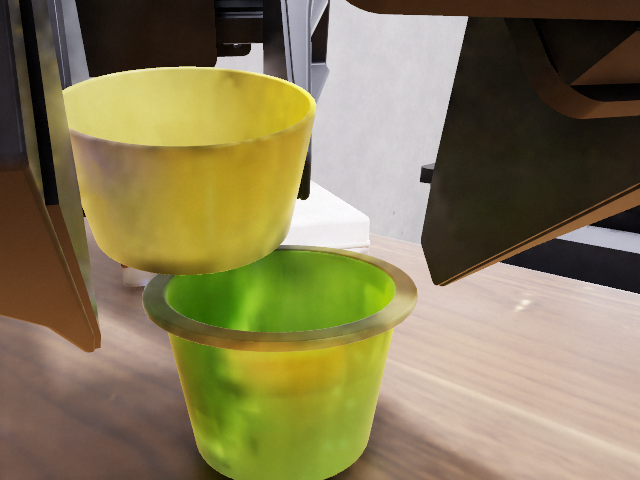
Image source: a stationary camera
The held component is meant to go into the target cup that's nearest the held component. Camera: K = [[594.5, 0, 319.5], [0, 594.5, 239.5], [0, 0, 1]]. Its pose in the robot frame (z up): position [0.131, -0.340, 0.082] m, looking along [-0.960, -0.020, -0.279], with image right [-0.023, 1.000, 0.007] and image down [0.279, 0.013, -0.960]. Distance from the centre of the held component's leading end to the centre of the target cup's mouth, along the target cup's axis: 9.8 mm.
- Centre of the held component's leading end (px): [195, 223]
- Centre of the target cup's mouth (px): [281, 282]
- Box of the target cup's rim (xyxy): [166, 249, 394, 330]
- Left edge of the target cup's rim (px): [165, 287]
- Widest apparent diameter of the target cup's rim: 228 px
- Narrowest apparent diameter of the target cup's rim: 81 px
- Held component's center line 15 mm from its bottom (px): [191, 160]
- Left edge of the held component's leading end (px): [94, 225]
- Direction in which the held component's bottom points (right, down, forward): [-0.05, 0.86, 0.51]
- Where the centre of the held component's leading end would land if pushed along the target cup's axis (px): [197, 264]
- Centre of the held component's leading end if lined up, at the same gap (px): [281, 237]

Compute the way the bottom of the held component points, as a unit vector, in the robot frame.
[-0.24, -0.05, -0.97]

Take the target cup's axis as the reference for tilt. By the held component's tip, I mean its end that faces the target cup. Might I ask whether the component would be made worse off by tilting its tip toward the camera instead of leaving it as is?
No

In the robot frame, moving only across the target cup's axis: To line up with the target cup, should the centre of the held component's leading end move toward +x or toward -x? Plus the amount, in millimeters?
10.8 mm +x

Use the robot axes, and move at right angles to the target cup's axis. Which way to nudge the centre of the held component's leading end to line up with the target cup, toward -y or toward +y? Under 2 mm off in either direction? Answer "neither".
+y

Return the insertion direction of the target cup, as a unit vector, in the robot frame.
[0.00, 0.00, -1.00]

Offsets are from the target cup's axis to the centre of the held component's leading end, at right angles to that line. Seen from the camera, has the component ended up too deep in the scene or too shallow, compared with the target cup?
Too deep
